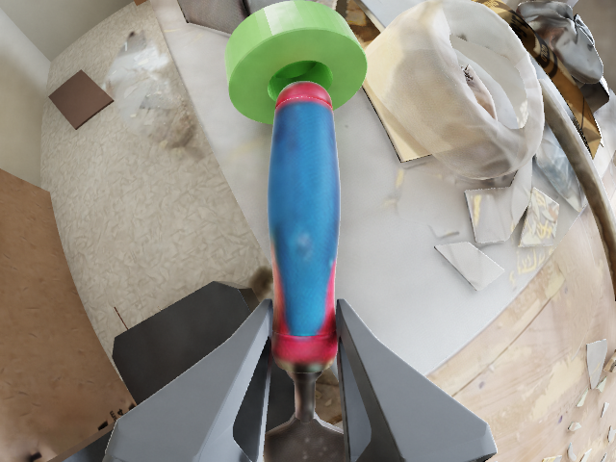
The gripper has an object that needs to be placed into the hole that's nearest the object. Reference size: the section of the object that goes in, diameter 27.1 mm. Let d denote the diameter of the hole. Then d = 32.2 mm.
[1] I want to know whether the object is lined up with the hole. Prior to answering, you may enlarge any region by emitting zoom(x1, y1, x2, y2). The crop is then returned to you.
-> zoom(170, 0, 460, 290)
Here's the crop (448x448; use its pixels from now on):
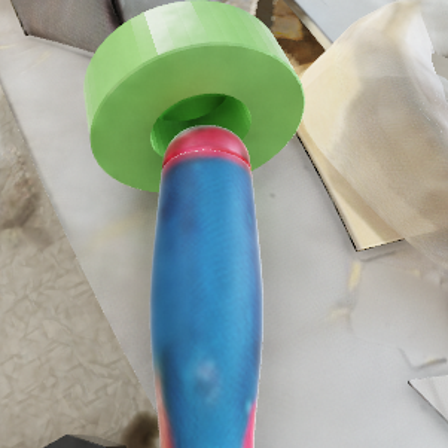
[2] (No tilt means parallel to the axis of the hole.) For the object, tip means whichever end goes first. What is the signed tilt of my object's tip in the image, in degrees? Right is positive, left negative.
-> 14°
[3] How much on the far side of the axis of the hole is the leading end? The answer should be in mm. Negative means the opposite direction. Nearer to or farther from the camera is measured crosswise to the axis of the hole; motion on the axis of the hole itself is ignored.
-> 0
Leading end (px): [206, 144]
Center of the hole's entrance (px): [201, 130]
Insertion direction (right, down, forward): [-0.25, -0.95, 0.19]
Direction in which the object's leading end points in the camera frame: [-0.01, -0.99, 0.15]
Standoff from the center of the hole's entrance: 6 mm
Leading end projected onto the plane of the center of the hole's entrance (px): [201, 130]
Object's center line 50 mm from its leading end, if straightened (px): [253, 290]
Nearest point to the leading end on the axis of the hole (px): [206, 144]
